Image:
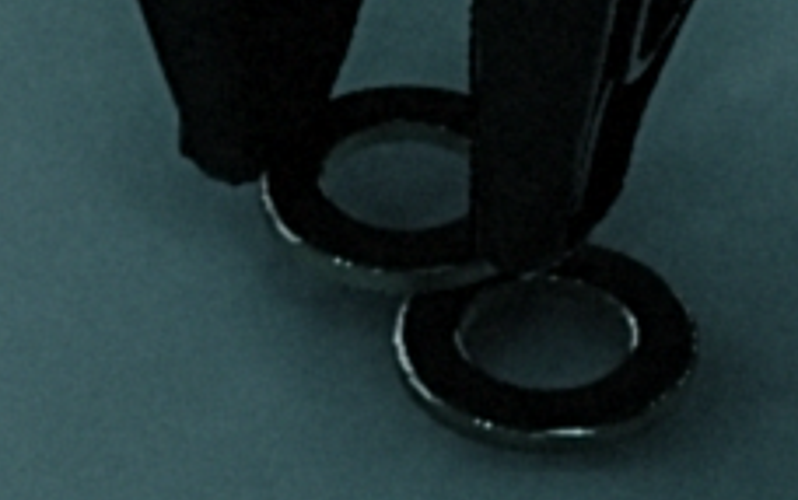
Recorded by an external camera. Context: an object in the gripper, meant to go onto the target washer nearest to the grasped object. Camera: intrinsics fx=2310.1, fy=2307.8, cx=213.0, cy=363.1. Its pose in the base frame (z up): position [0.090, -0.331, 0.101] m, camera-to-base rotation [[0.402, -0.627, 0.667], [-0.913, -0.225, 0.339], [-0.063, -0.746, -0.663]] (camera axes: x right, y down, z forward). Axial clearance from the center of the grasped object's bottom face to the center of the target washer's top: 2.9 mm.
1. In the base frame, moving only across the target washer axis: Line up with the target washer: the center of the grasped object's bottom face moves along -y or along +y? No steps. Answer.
-y
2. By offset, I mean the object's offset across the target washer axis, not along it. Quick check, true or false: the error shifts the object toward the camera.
False
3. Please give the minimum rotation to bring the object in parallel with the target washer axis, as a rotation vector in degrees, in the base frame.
[-2, 3, 0]
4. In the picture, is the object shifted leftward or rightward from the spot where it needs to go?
It's shifted leftward.
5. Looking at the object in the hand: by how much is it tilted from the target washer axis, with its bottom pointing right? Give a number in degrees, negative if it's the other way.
-1
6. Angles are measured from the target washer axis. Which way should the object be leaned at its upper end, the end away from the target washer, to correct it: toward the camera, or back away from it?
Back away from it
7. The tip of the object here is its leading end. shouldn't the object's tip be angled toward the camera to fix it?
yes
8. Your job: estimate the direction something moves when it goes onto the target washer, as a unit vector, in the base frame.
[0.00, 0.00, -1.00]
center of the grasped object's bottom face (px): (405, 195)
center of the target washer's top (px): (545, 328)
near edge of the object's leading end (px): (400, 295)
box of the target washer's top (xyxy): [392, 233, 701, 433]
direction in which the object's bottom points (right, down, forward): [0.04, 0.71, 0.71]
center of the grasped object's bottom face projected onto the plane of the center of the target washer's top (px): (405, 228)
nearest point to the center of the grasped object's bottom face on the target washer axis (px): (547, 294)
